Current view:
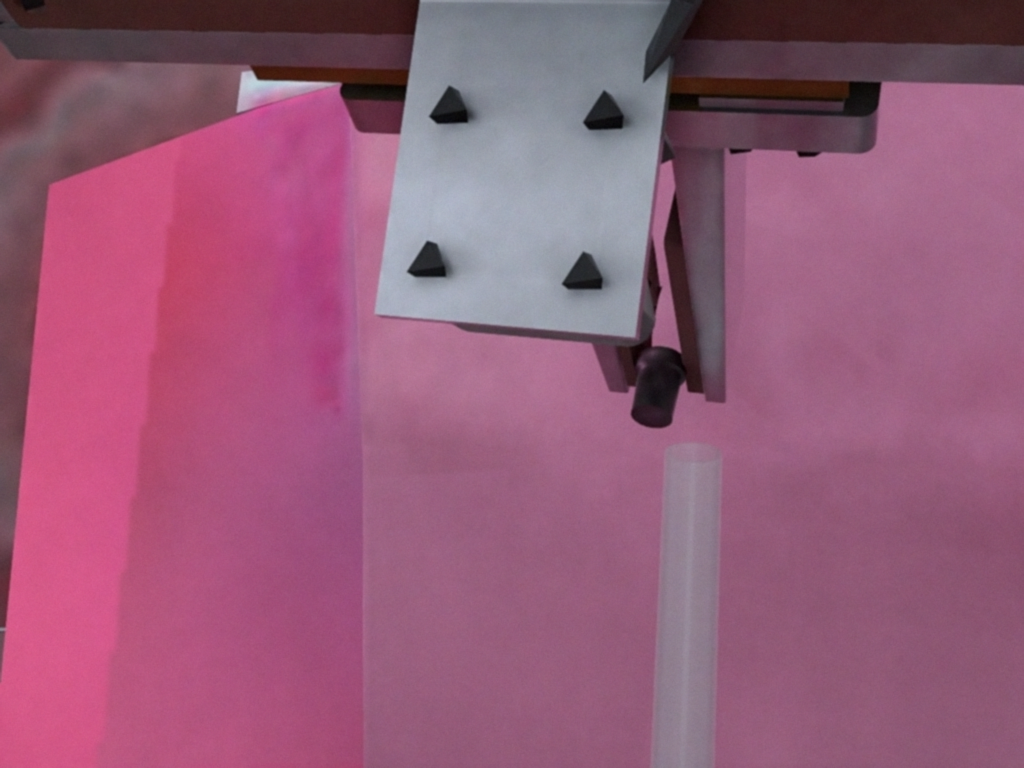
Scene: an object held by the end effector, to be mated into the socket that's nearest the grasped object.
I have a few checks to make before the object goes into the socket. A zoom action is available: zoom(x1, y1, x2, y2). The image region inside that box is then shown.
zoom(540, 290, 750, 500)
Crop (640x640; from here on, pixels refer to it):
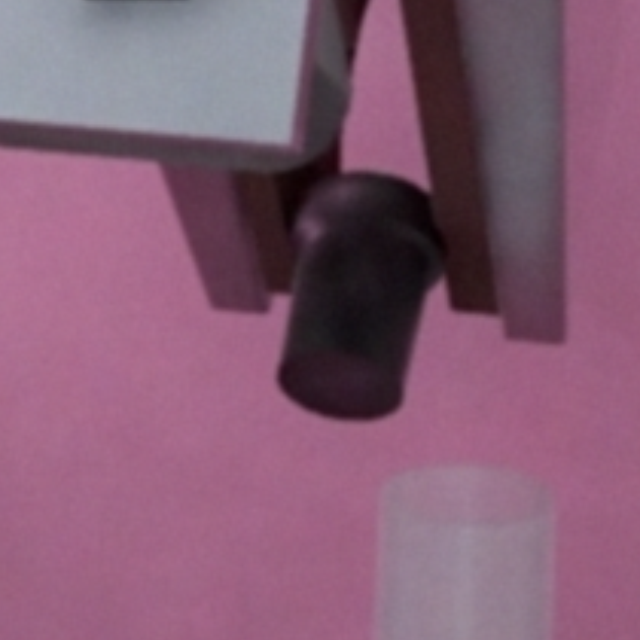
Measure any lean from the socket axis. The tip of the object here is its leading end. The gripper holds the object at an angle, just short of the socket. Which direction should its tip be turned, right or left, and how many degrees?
Right, 7 degrees
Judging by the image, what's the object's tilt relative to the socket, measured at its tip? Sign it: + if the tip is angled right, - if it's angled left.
-7°
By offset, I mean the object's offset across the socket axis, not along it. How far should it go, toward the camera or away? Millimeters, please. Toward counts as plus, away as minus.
-6.8 mm
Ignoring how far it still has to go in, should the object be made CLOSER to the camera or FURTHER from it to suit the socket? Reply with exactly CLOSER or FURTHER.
FURTHER
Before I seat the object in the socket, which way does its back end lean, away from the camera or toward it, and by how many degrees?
Away from the camera, by 10 degrees.
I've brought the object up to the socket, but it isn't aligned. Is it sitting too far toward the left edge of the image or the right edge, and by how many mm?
The left edge, 7.1 mm
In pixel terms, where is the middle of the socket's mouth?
(467, 497)
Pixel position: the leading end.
(340, 386)
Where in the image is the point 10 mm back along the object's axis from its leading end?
(371, 235)
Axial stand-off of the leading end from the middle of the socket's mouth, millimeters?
3.5 mm
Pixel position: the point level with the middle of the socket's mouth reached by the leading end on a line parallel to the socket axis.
(337, 446)
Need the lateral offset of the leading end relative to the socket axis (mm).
9.8 mm
